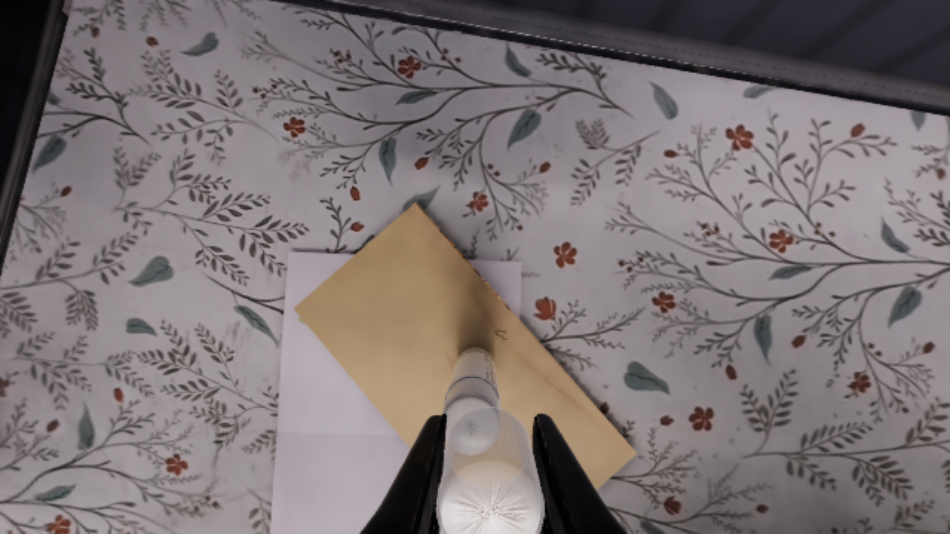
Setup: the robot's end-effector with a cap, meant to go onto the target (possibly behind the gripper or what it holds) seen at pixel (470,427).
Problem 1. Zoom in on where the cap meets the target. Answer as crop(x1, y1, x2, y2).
crop(400, 304, 630, 534)
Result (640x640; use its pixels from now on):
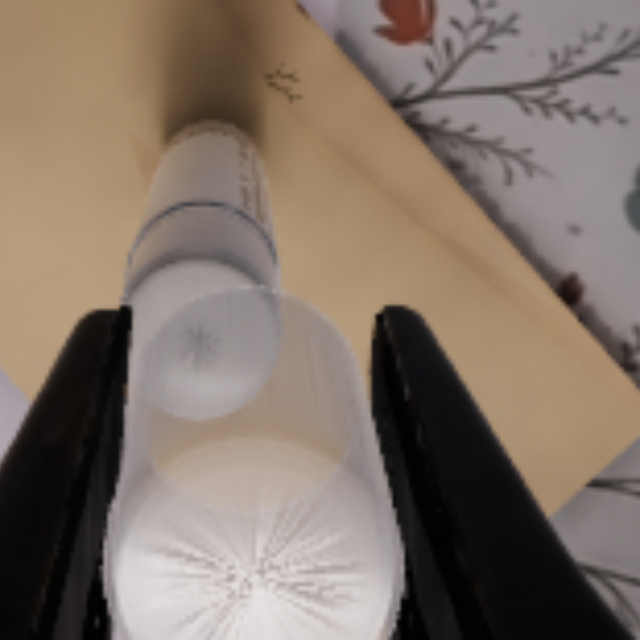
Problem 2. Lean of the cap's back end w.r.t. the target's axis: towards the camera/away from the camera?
Away
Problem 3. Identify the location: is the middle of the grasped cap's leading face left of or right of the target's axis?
Right
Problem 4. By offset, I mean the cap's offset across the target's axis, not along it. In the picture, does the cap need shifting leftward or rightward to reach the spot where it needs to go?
It needs shifting leftward.
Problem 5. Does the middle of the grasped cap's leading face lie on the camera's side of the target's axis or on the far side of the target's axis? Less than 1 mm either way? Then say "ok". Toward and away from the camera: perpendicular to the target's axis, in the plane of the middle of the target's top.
Camera's side
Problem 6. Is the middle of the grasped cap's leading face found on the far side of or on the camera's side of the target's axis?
Camera's side
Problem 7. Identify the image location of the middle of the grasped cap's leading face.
(246, 401)
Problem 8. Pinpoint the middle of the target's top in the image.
(197, 343)
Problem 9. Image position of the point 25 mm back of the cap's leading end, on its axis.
(253, 578)
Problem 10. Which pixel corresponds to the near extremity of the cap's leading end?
(250, 284)
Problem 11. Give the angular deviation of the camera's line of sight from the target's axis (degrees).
23 deg
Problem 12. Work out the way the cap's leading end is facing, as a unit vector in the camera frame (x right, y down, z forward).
[0.02, -0.04, 1.00]
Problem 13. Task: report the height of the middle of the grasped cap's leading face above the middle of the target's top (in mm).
24 mm
